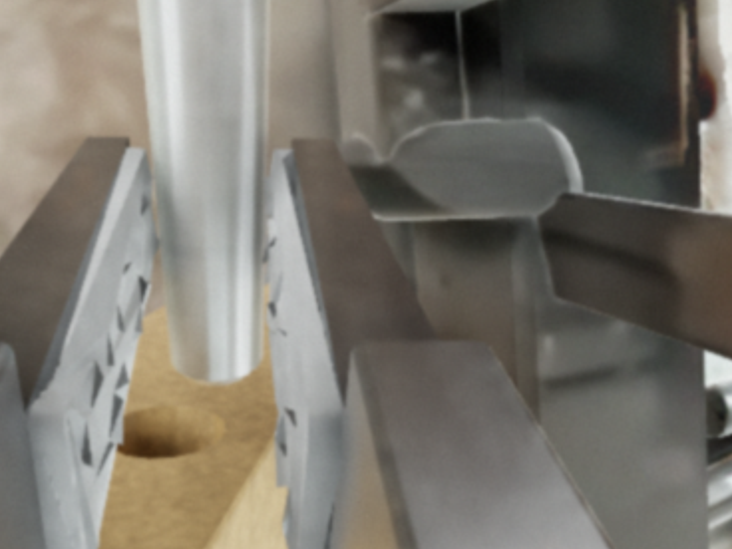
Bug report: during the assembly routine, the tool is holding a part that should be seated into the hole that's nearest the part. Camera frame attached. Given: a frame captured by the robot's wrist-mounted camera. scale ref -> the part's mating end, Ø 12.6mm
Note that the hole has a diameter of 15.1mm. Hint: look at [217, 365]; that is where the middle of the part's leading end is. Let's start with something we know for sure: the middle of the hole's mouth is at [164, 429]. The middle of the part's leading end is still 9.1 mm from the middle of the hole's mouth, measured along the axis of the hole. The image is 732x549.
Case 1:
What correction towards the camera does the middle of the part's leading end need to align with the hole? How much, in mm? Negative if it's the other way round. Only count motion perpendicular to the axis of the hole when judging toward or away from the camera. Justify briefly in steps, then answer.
Leading end at [217, 365], hole at [164, 429]
Gap along the axis ≈ 9.1 mm
Pushed straight in, it lands at [218, 438]
Its miss has a component of 11.4 px nearer to the camera
Scale that way ≈ 3.51 px/mm
Offset = 11.4 / 3.51 = 3.2 mm
=> -3.2

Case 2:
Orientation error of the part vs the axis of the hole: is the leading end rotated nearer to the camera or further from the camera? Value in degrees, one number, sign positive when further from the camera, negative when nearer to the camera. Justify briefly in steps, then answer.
If it were straight, the part would be seen about 71° from end-on
It's seen about 57° from end-on
Its back end leans 71 - 57 = 14° nearer to the camera, so its leading end points further from the camera
=> +14

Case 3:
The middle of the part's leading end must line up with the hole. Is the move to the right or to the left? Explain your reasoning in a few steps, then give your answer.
Leading end at [217, 365], hole at [164, 429]
Gap along the axis ≈ 9.1 mm
Pushed straight in, it lands at [218, 438]
Its miss has a component of 53.7 px to the right
Scale that way ≈ 8.13 px/mm
Offset = 53.7 / 8.13 = 6.6 mm
=> Left

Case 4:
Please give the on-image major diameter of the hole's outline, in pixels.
122

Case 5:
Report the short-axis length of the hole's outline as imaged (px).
52

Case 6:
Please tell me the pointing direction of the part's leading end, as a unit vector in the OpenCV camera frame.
[0.01, 0.95, 0.32]

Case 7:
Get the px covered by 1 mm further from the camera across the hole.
3.4

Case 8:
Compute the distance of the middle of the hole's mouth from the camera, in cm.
9.1 cm

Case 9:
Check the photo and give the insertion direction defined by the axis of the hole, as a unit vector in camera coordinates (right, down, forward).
[0.02, 1.00, 0.08]

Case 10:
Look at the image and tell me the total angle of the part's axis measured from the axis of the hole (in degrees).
14
